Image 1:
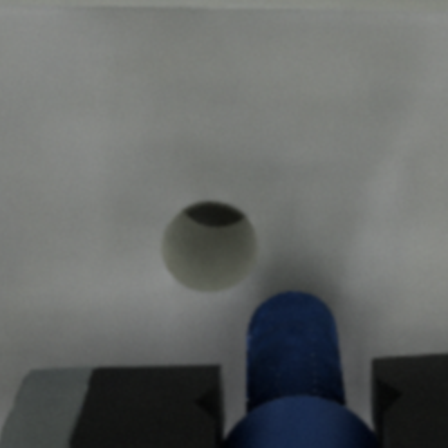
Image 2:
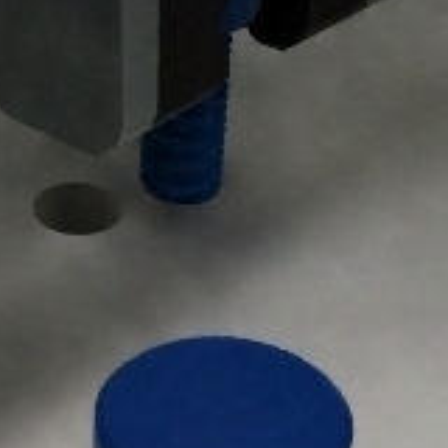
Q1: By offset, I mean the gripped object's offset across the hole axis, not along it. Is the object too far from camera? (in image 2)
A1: Yes
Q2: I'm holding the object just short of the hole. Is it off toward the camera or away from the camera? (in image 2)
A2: It's off away from the camera.
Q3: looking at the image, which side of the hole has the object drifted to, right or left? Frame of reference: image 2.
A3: right
